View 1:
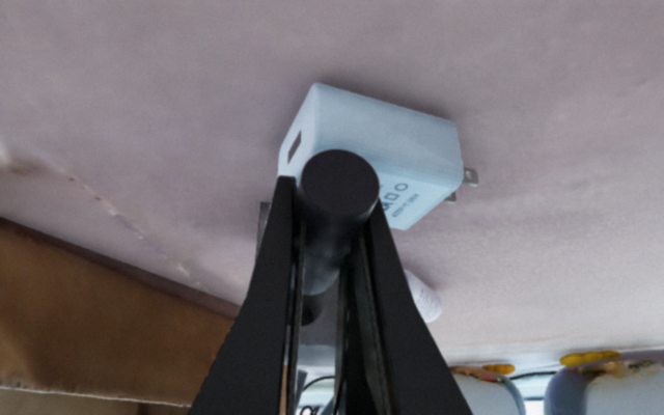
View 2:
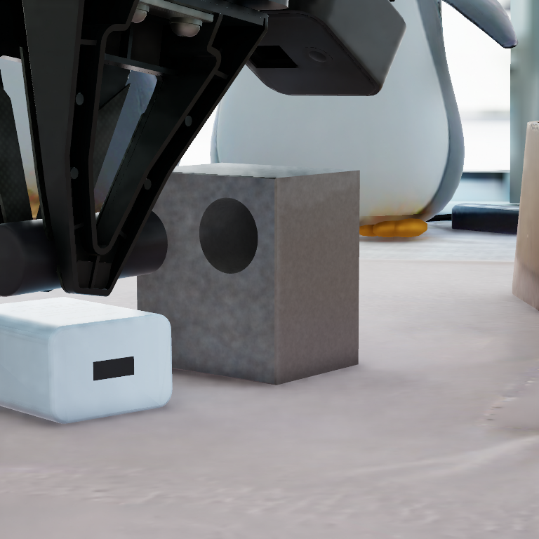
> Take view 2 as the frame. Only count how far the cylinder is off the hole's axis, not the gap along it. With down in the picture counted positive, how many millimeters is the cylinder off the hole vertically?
-2 mm
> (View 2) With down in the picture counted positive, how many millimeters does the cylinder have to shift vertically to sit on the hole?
2 mm
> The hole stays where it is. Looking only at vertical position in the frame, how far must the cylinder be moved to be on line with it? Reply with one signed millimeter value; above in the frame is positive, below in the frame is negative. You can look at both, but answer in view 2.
-2 mm
